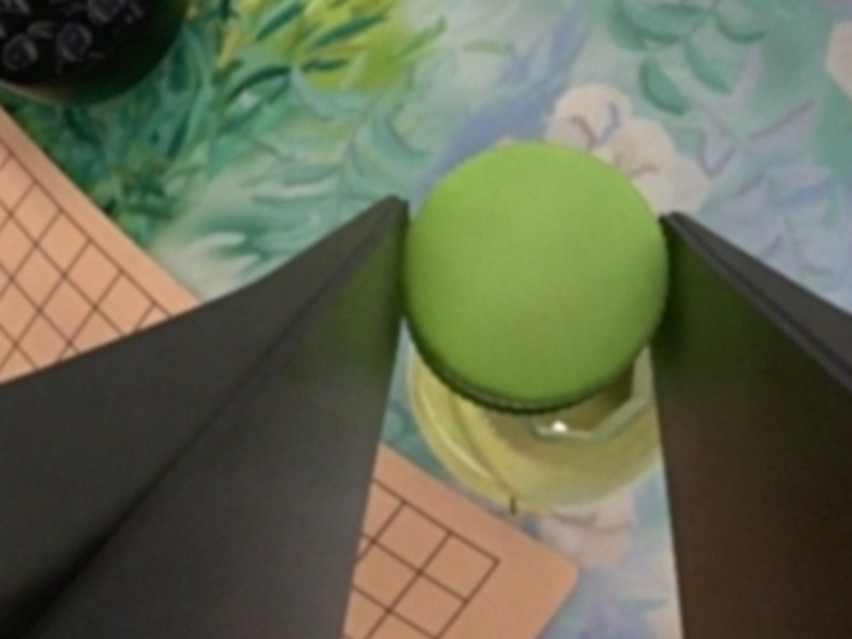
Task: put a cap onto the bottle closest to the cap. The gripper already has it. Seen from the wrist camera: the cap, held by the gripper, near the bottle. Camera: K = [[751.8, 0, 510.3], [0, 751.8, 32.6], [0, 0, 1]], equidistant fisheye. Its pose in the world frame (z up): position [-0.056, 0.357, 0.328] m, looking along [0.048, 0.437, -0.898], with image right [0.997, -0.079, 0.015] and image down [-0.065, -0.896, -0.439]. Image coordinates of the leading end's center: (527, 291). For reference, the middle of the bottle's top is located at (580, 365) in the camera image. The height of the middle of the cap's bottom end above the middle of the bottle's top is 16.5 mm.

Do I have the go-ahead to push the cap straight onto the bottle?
No. Shift the cap 8.6 mm to the right and 9.8 mm toward the bottom of the picture. Then push it straight on.

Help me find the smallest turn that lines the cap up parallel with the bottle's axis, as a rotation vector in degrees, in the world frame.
[1, -1, 0]

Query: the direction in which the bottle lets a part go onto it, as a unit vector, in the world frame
[0.00, 0.00, -1.00]
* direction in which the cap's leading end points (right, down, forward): [-0.04, 0.45, 0.89]
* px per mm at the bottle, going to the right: 6.6
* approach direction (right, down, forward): [-0.01, 0.44, 0.90]
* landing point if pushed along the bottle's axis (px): (523, 303)
